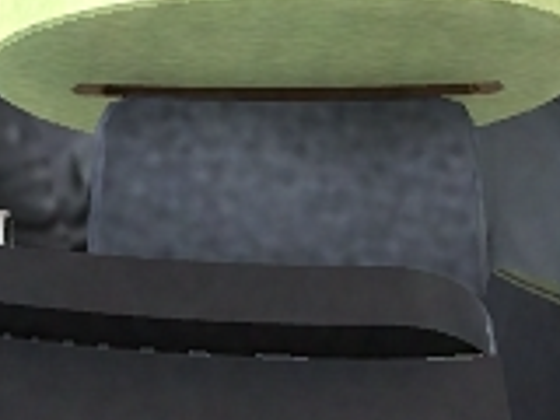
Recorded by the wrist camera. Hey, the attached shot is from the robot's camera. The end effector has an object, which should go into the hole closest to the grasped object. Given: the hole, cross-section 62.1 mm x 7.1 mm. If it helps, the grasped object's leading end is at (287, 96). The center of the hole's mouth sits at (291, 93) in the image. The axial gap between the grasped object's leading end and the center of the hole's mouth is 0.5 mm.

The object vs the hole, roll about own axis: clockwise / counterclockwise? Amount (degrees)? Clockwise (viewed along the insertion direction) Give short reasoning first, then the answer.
Across its leading end, its midline runs from (114, 92) to (458, 93)
Matched to the hole, that would run from (113, 89) to (457, 96)
So it's rolled about 3° counterclockwise
Answer: 3° counterclockwise
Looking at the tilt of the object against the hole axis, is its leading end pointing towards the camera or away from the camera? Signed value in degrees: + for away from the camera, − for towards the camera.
7
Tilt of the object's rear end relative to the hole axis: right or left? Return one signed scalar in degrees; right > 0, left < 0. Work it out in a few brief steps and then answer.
Leading end at (287, 96)
20 mm back along its center line: (288, 216)
If it were straight, that would be at (290, 219)
The difference has a component of 1.8 px left
At about 6.61 px/mm, that's 1.8 / 6.61 = 0.3 mm
Its rear end leans asin(0.3 / 20) = 1° that way, so its leading end points right
Answer: -1
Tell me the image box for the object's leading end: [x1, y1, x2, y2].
[113, 88, 458, 100]
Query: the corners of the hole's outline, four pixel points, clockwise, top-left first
(95, 84), (487, 82), (476, 94), (98, 95)
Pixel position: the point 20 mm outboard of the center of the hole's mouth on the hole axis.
(294, 215)
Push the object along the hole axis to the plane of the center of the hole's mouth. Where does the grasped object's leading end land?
(287, 93)
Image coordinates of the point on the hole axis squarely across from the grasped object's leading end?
(291, 96)
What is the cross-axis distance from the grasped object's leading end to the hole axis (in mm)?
0.7
